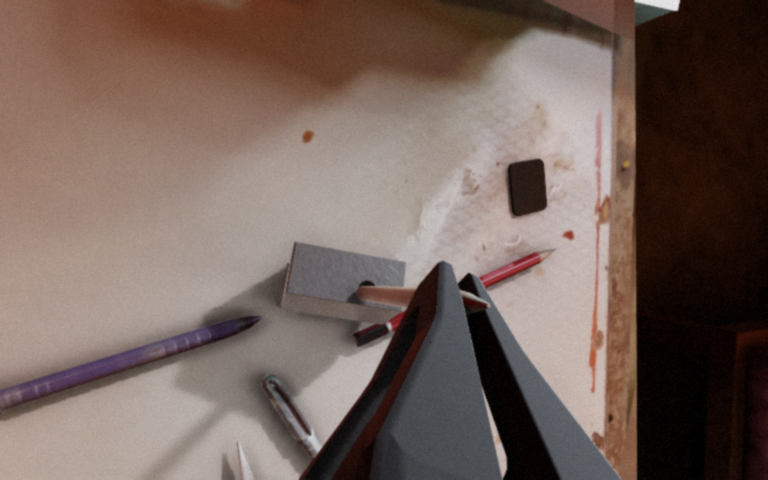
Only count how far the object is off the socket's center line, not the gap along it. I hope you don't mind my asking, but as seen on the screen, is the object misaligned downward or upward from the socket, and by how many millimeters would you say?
Downward, 2.6 mm
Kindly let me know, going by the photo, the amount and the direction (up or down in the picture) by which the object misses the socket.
Down, 2.6 mm
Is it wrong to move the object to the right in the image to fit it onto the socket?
No
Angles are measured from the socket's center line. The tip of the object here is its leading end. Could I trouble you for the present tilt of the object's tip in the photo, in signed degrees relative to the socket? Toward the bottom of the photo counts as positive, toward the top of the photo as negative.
-14°
